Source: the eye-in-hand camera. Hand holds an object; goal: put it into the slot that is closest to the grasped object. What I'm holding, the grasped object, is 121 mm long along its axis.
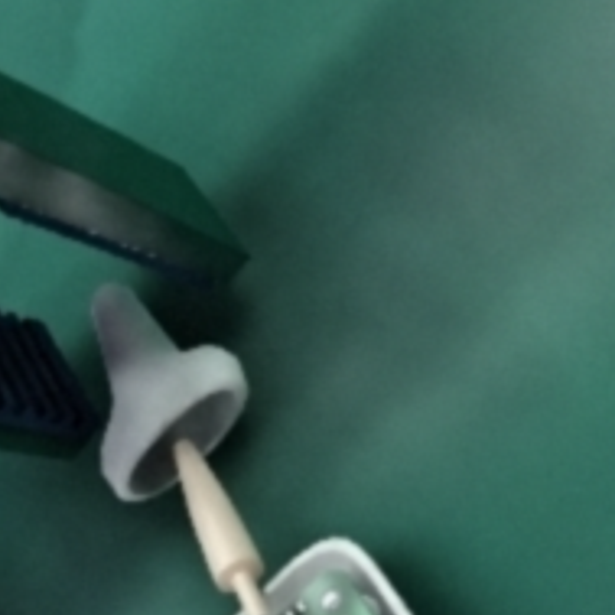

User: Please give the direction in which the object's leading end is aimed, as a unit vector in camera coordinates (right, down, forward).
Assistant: [-0.34, -0.74, 0.58]

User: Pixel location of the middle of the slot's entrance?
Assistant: [181, 443]

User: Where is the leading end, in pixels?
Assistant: [182, 446]

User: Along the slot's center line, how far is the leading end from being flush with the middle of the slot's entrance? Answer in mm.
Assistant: 1.4 mm

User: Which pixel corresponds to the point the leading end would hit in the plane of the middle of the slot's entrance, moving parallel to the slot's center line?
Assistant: [179, 439]

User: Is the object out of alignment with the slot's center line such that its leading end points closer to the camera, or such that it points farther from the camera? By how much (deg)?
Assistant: farther, 4°

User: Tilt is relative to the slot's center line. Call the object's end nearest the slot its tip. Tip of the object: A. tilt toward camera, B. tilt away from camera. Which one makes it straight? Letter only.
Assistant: A

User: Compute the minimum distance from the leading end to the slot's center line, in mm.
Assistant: 1.0 mm
